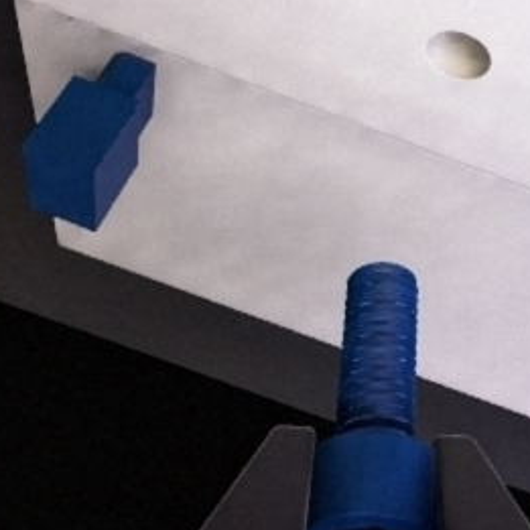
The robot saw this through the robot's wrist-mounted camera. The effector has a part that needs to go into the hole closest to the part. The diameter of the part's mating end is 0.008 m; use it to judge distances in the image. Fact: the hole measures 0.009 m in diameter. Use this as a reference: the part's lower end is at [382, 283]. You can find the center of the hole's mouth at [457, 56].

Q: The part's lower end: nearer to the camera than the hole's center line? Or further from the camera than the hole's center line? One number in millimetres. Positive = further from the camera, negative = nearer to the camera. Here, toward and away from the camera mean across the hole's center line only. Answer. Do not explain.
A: 1.7

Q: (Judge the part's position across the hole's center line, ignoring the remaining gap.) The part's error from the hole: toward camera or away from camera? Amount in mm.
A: Away from camera, 1.7 mm.

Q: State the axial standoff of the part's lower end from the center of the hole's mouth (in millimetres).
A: 35.4

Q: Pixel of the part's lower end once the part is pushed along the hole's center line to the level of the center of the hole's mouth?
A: [460, 66]

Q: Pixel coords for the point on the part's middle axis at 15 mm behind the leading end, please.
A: [376, 406]

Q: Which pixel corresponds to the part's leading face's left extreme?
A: [347, 278]

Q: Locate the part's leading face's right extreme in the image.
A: [418, 287]

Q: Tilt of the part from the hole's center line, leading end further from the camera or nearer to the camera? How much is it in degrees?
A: 7° further

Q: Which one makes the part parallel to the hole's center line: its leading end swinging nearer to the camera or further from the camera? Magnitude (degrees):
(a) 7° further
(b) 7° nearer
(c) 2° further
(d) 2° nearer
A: b

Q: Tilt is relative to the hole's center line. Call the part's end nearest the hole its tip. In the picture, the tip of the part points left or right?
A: left

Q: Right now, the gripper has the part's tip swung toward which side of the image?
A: Left

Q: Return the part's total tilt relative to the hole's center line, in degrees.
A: 16
